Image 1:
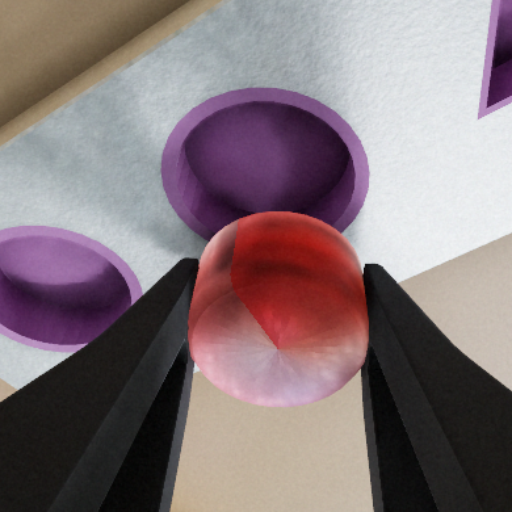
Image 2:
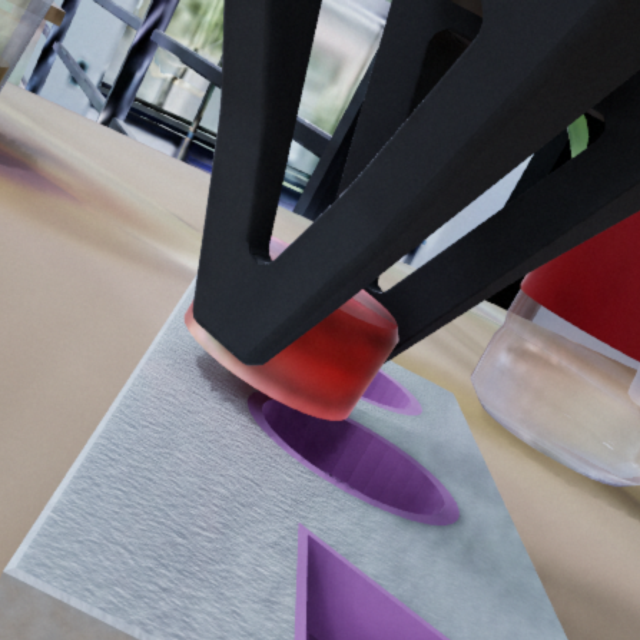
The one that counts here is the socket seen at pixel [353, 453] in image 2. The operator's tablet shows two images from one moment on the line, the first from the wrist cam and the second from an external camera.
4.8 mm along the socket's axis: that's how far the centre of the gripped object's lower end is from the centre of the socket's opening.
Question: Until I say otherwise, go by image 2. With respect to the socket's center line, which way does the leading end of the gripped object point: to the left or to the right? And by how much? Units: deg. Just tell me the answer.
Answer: left, 4 degrees

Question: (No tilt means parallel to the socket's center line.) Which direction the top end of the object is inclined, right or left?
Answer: It is inclined to the right.

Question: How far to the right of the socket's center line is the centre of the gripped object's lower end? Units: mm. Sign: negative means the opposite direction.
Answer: -19.8

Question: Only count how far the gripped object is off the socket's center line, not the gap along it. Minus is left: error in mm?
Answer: -19.8 mm
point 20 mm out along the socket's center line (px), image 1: (261, 257)
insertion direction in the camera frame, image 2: [-0.45, 0.86, 0.24]
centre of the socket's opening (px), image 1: (265, 180)

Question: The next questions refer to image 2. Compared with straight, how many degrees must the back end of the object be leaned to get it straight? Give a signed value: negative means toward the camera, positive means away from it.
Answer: +2°

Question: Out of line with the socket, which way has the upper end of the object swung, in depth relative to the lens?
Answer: Toward the lens
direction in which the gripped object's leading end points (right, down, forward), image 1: [0.00, -0.46, 0.89]
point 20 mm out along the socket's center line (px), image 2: (414, 348)
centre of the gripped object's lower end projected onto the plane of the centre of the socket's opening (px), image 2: (255, 386)
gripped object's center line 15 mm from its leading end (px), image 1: (279, 339)
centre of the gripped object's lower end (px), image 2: (267, 362)
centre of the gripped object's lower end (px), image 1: (280, 279)
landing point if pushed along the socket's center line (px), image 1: (281, 261)

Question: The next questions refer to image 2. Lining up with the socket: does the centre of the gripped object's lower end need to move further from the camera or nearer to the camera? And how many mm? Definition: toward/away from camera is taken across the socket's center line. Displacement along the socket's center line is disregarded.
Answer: nearer, 6.4 mm

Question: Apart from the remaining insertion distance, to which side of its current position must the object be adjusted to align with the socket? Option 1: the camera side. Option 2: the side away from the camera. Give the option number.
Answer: 1
